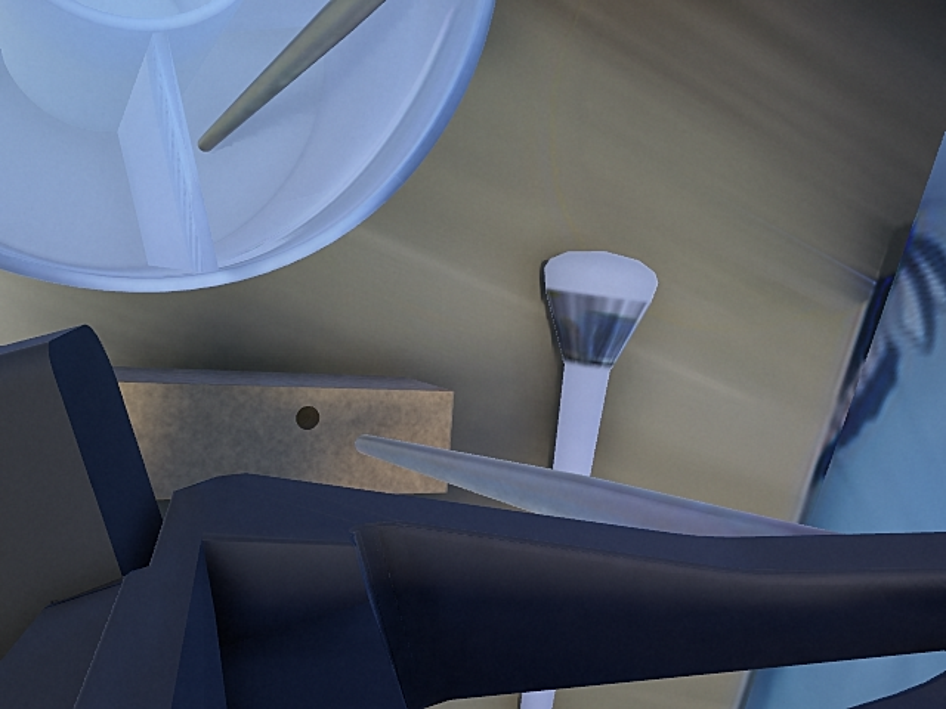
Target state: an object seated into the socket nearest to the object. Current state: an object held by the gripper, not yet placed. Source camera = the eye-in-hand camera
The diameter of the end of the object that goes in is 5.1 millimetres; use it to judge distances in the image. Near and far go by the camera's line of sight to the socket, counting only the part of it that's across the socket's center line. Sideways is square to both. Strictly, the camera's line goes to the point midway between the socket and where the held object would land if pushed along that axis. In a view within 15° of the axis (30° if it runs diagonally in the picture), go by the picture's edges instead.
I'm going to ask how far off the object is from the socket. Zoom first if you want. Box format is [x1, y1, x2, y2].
[290, 370, 450, 530]
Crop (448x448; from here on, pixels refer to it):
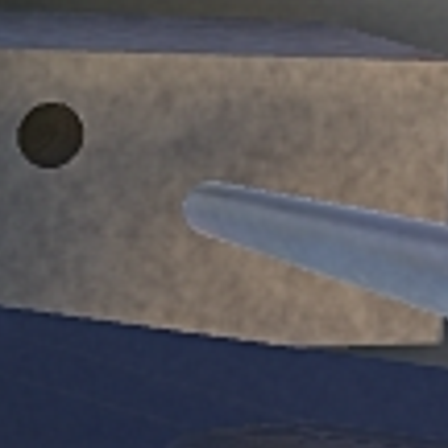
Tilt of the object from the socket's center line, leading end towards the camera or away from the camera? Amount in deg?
5.6° towards
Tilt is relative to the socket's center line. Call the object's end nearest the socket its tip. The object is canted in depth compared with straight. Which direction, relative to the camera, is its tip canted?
Toward the camera
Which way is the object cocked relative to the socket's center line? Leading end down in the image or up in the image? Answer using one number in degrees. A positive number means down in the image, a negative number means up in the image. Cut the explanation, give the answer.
5.9
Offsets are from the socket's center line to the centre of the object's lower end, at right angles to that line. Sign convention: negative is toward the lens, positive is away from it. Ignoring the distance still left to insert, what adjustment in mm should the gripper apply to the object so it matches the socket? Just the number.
-3.0
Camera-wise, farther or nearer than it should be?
Farther
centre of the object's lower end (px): (199,205)
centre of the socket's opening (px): (50,135)
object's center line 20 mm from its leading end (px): (326,238)
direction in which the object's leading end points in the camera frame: [-0.54, -0.03, 0.84]
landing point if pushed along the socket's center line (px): (84,143)
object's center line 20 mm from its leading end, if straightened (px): (289,253)
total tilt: 8.1°
